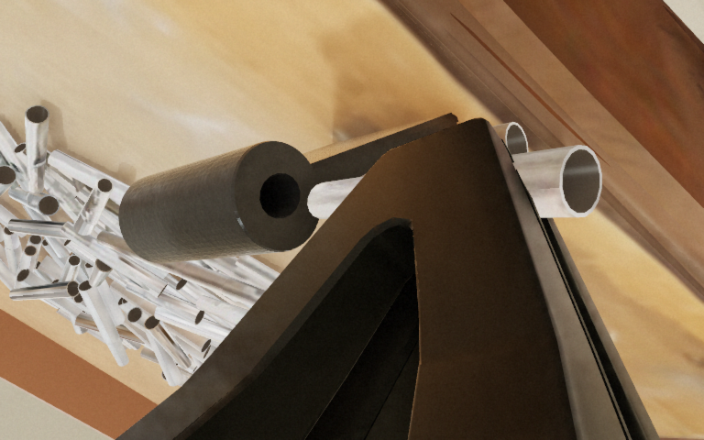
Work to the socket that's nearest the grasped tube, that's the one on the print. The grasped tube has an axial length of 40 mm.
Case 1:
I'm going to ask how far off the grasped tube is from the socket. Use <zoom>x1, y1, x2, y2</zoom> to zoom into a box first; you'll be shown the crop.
<zoom>220, 140, 370, 290</zoom>
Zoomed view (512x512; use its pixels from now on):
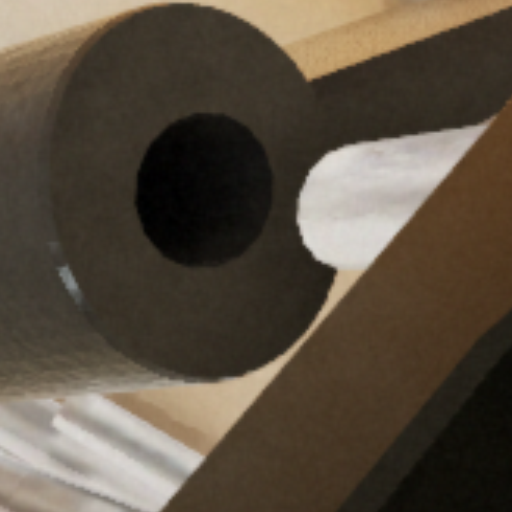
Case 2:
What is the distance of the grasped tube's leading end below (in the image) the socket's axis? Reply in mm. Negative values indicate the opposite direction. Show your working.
Leading end at (353, 207), socket at (206, 190)
Gap along the axis ≈ 12.8 mm
Pushed straight in, it lands at (165, 239)
Its miss has a component of 41.0 px down in the image
Scale that way ≈ 21.67 px/mm
Offset = 41.0 / 21.67 = 1.9 mm
Answer: 1.9
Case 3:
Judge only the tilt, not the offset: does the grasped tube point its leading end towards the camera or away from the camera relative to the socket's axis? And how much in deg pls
away, 4°
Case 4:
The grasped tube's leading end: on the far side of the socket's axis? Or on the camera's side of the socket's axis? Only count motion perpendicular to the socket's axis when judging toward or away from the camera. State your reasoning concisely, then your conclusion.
Leading end at (353, 207), socket at (206, 190)
Gap along the axis ≈ 12.8 mm
Pushed straight in, it lands at (165, 239)
Its miss has a component of 49.1 px towards the camera
Scale that way ≈ 16.9 px/mm
Offset = 49.1 / 16.9 = 2.9 mm
Answer: camera's side
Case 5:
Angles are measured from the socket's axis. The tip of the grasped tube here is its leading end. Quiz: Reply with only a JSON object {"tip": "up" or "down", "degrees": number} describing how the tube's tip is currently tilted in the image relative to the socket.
{"tip": "up", "degrees": 3}
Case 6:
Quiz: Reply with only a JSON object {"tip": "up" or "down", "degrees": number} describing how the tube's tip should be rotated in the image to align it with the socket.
{"tip": "down", "degrees": 3}
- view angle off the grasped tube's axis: 39°
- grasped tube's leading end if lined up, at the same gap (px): (393, 153)
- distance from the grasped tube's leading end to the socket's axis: 3.5 mm
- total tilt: 5°
